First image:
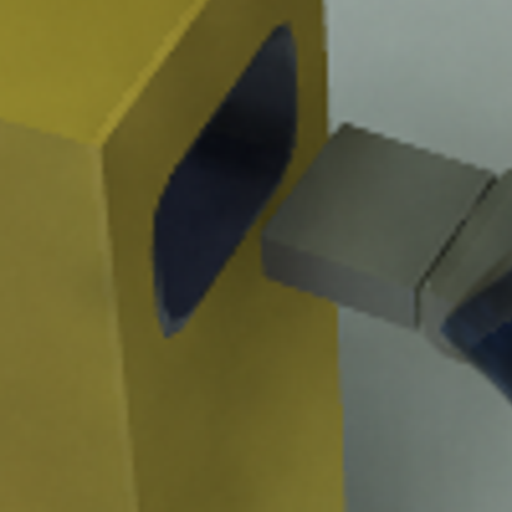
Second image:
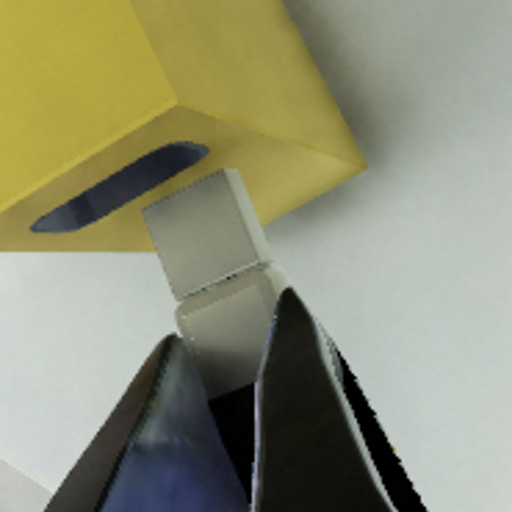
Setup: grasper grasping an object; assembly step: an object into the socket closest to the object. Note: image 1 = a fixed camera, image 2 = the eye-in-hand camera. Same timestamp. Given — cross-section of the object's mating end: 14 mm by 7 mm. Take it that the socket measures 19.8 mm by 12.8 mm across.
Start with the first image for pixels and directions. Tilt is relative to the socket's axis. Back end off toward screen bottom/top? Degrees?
Toward screen bottom, 3°
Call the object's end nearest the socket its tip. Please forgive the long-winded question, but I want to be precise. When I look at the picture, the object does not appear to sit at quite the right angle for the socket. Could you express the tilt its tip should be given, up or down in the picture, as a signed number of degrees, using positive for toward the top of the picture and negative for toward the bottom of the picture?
-3°
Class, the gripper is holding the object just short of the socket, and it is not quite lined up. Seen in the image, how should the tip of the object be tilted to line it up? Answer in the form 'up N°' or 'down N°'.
down 3°
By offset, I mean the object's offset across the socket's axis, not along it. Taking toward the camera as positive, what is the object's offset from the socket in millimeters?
-8 mm
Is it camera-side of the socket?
No.
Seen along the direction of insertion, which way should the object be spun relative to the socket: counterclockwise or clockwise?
It should be spun clockwise.
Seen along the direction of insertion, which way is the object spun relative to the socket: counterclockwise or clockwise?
It's spun counterclockwise.
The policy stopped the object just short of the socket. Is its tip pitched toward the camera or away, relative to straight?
Its tip is pitched away from the camera.
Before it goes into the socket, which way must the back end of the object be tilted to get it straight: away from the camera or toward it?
The back end must be tilted 3° away from the camera.
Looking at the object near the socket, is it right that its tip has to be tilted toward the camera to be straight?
Yes
